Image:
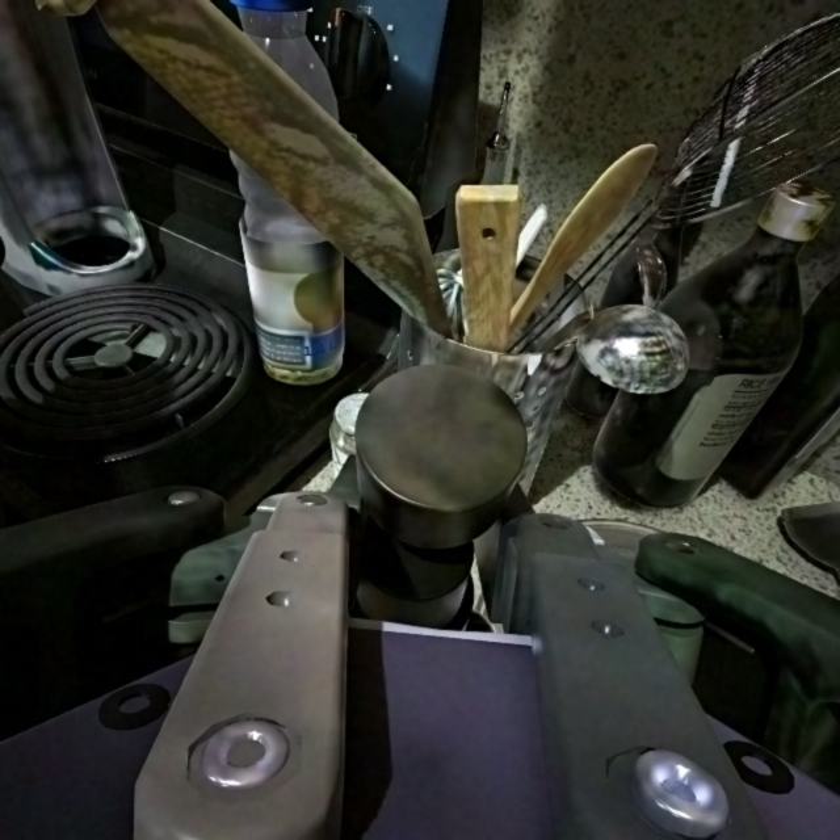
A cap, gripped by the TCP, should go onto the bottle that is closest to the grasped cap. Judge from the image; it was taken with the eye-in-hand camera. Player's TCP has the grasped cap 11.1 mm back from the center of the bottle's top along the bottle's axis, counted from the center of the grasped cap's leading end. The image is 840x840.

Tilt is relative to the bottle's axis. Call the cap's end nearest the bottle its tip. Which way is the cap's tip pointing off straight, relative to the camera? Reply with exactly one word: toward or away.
away
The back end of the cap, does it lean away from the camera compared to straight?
No
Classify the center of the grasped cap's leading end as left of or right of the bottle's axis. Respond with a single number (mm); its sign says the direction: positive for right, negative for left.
+1.5
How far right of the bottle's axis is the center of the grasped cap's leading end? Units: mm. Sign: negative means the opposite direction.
+1.5
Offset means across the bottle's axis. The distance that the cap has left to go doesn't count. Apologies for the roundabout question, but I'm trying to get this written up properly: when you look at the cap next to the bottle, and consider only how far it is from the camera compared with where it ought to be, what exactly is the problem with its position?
It's too far from the camera
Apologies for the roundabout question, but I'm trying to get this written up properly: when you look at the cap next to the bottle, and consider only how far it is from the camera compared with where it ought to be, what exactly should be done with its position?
Move it closer to the camera
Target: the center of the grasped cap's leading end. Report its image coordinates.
(432, 480)
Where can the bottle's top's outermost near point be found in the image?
(406, 600)
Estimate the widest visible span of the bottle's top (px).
120 px
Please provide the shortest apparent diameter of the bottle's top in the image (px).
103 px
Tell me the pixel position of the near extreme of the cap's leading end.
(422, 550)
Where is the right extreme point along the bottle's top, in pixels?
(475, 553)
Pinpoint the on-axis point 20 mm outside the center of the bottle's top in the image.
(424, 484)
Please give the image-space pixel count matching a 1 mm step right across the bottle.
4.8
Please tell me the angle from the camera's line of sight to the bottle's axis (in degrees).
32°
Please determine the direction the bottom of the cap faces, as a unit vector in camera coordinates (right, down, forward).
[-0.06, 0.55, 0.83]
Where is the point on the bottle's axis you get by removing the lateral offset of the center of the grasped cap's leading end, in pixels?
(420, 512)
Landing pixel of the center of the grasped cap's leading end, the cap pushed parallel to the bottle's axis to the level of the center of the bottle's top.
(427, 511)
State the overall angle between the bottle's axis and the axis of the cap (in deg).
11°
